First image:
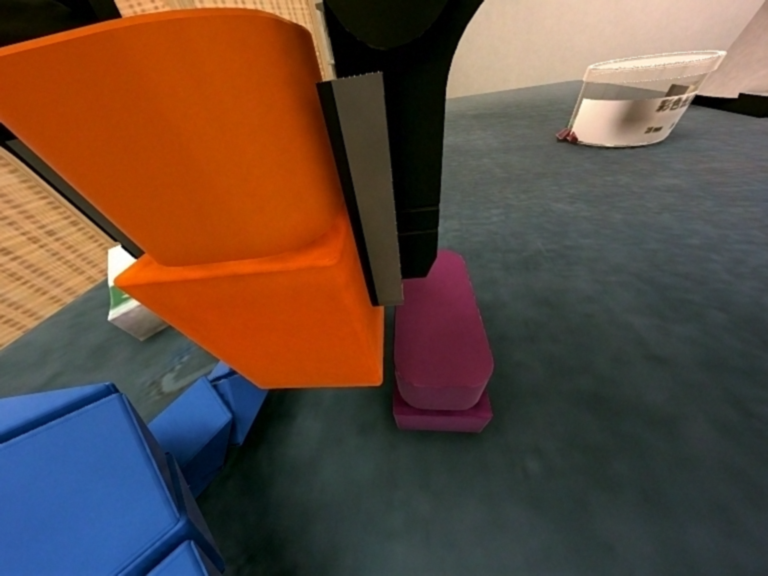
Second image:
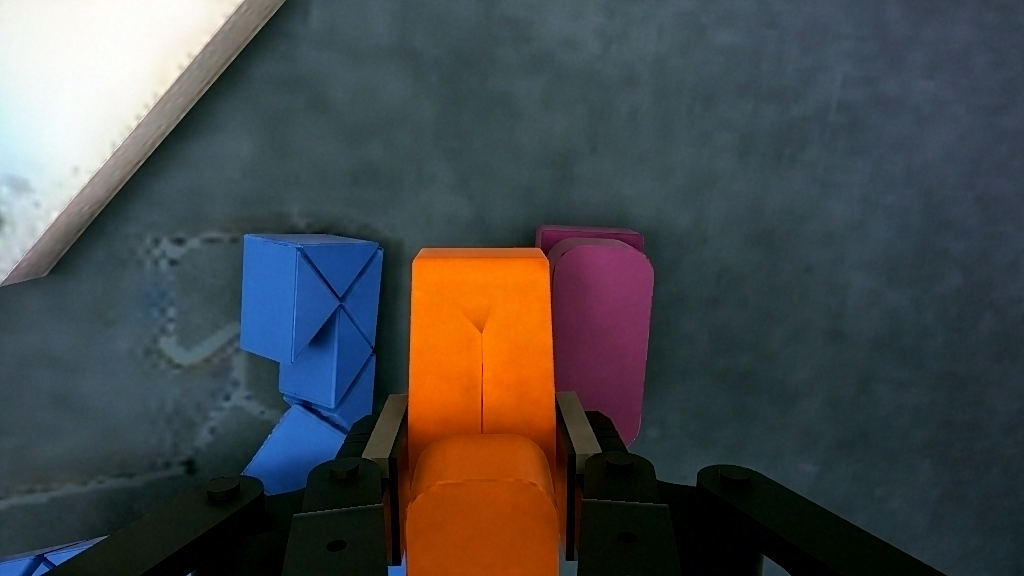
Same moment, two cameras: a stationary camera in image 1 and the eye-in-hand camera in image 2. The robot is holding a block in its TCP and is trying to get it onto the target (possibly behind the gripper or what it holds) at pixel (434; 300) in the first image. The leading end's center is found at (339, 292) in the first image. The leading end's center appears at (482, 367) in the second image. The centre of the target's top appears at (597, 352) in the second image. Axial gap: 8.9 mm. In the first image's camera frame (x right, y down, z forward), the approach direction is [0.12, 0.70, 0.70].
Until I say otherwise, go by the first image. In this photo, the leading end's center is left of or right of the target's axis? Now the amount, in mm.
Left, 32 mm

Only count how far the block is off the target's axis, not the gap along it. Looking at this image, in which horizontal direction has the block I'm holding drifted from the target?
To the left.

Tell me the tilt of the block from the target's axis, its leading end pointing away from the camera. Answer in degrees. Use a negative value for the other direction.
0

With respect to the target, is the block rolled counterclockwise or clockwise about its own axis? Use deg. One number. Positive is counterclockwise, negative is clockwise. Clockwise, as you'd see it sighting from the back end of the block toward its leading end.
3

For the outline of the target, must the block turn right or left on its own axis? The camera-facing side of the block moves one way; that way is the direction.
Left
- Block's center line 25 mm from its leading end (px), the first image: (312, 226)
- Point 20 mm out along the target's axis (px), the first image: (436, 255)
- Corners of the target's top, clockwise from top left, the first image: (396, 252), (461, 248), (504, 389), (389, 387)
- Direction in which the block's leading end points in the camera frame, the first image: [0.14, 0.70, 0.70]
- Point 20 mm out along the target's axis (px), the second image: (612, 376)
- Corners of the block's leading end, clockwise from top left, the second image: (419, 247), (542, 247), (540, 477), (426, 480)
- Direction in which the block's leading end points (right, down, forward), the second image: [-0.04, -0.19, 0.98]
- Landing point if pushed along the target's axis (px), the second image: (482, 357)
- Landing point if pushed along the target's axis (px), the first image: (345, 308)

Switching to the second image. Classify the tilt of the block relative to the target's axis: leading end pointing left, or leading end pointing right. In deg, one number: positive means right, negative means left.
1
